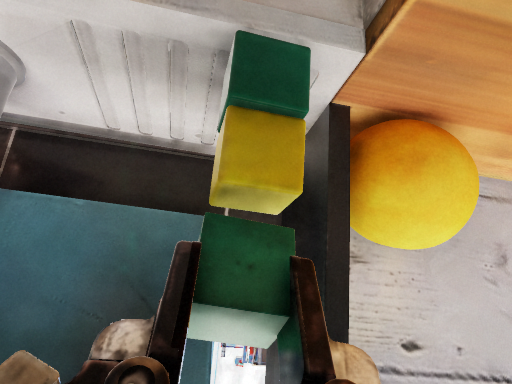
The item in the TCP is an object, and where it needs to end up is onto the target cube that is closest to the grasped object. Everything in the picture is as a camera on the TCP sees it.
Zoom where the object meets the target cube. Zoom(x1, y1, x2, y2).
zoom(110, 130, 330, 350)
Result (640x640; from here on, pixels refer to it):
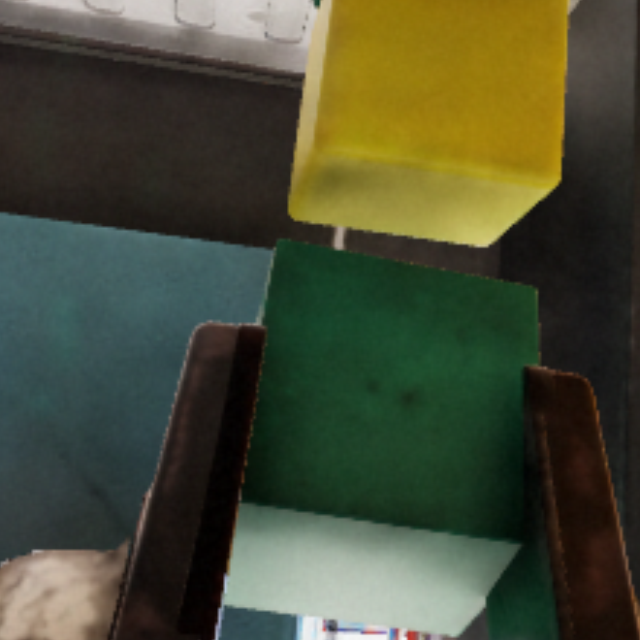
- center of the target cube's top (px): (412, 207)
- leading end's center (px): (381, 329)
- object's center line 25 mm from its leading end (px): (363, 535)
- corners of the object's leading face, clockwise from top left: (277, 234), (539, 284), (466, 406), (244, 368)
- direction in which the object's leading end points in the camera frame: [0.05, -0.76, 0.65]
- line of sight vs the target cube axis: 73 degrees
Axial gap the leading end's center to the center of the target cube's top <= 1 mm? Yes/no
no
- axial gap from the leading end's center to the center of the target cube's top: 16.1 mm
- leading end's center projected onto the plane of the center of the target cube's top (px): (393, 200)
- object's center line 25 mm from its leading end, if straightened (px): (360, 552)
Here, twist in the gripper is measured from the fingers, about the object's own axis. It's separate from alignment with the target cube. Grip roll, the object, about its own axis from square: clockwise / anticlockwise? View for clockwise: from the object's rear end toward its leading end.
clockwise
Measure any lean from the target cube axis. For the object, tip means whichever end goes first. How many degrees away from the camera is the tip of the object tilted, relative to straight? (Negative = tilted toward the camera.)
22°
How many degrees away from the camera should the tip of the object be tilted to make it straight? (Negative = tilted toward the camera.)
-22°
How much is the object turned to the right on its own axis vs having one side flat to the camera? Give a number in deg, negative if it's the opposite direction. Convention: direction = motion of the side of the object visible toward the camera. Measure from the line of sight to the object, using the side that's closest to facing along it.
+10
